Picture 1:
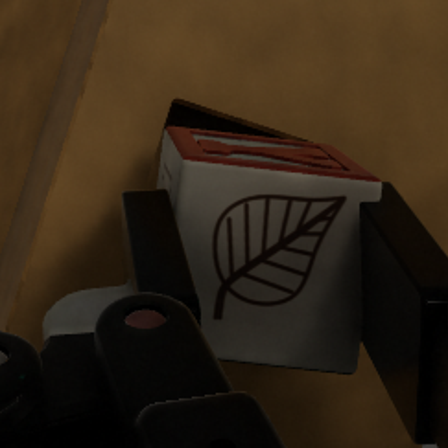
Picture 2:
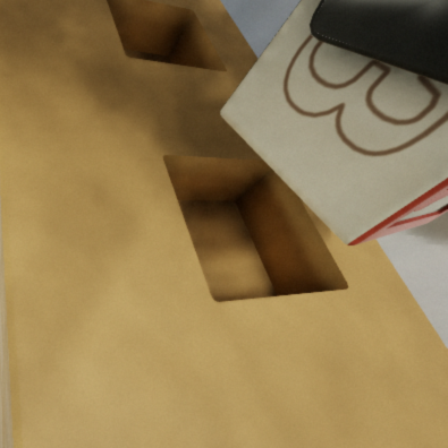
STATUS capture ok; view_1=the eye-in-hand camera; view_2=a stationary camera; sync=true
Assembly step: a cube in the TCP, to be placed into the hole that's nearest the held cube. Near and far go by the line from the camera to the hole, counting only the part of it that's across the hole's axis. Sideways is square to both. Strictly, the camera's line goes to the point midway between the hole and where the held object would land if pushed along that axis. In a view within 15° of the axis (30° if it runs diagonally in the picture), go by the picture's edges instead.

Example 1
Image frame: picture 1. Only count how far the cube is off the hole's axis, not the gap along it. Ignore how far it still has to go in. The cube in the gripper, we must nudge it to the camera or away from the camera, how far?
Away from the camera, 3 mm.
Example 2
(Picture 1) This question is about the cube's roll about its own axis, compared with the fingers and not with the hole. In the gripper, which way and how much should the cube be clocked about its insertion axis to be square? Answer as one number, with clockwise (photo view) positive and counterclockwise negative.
-9°
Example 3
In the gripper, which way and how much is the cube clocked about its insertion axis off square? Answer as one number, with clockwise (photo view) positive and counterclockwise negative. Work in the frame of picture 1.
9°
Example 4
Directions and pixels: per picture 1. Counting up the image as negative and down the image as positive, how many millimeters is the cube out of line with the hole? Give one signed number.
+1 mm
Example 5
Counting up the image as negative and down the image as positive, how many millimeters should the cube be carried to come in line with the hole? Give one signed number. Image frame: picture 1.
-1 mm
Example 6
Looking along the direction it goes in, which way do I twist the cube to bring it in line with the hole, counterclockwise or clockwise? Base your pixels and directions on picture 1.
Twist it 12° clockwise.
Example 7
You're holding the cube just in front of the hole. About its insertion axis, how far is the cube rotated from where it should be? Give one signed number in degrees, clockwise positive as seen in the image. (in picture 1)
-12°
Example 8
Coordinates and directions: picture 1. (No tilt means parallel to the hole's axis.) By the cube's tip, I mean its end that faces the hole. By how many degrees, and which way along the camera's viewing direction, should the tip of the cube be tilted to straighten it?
6° toward the camera
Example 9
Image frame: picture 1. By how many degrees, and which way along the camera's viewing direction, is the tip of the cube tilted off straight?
6° away from the camera
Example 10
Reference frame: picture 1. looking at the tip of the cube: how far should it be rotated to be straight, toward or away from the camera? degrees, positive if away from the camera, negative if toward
-6°
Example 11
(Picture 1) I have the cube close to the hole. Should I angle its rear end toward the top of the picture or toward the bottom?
Top
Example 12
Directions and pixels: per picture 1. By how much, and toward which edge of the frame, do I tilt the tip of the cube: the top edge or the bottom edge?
9° toward the bottom edge
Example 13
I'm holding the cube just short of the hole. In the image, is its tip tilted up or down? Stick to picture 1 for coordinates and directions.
Up
